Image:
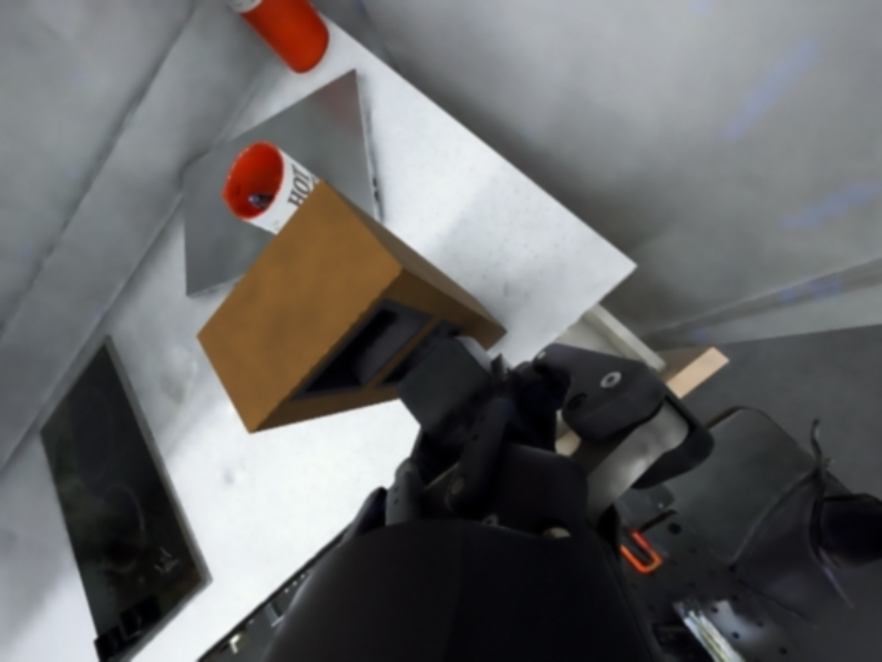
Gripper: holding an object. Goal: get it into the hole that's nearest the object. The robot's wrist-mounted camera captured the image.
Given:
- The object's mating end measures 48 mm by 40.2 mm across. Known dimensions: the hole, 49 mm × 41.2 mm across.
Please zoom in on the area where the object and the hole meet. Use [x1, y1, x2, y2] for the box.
[320, 230, 510, 420]
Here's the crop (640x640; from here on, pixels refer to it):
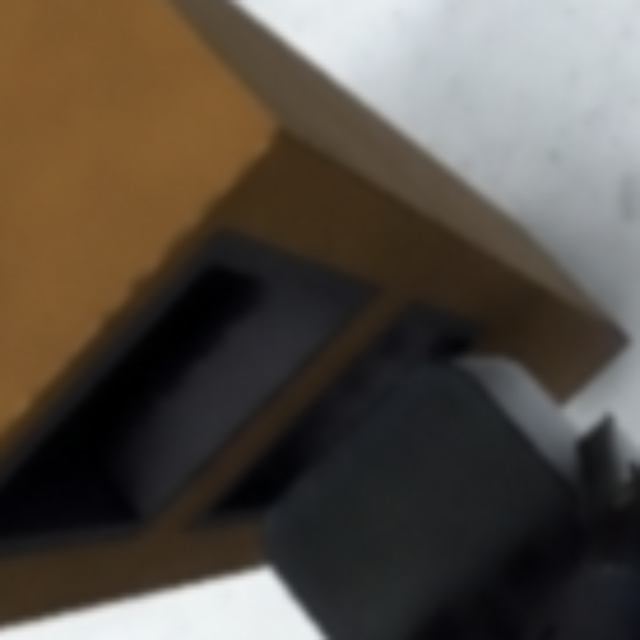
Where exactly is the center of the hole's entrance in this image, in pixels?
[350, 422]
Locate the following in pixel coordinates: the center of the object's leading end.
[379, 427]
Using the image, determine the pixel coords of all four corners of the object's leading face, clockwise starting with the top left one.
[254, 513], [423, 352], [486, 353], [345, 486]
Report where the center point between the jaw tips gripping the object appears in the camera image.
[515, 573]
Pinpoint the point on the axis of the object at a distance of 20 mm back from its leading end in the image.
[450, 512]
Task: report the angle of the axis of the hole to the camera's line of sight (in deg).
74
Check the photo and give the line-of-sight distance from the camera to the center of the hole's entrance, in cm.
20.0 cm
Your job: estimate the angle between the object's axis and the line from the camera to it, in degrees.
79
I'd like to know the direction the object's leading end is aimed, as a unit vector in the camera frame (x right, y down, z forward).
[-0.64, -0.74, 0.23]
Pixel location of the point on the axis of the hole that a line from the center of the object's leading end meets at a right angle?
[371, 447]
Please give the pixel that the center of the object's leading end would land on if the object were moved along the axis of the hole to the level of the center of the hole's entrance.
[357, 401]
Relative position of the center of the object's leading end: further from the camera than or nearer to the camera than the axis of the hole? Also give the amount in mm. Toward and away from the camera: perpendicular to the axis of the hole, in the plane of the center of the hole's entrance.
Hard to tell from this view: somewhere between 12 mm nearer and 1 mm further. A closer look or another angle would help.
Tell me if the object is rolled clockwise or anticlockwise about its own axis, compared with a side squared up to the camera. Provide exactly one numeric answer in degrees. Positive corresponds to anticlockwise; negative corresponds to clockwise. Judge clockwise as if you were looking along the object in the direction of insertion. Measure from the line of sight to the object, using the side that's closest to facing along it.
18
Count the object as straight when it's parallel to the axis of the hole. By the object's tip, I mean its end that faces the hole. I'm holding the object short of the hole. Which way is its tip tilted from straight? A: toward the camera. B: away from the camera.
A
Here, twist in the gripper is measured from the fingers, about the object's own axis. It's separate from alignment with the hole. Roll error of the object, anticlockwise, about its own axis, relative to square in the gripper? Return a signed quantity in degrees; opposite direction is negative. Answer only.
0
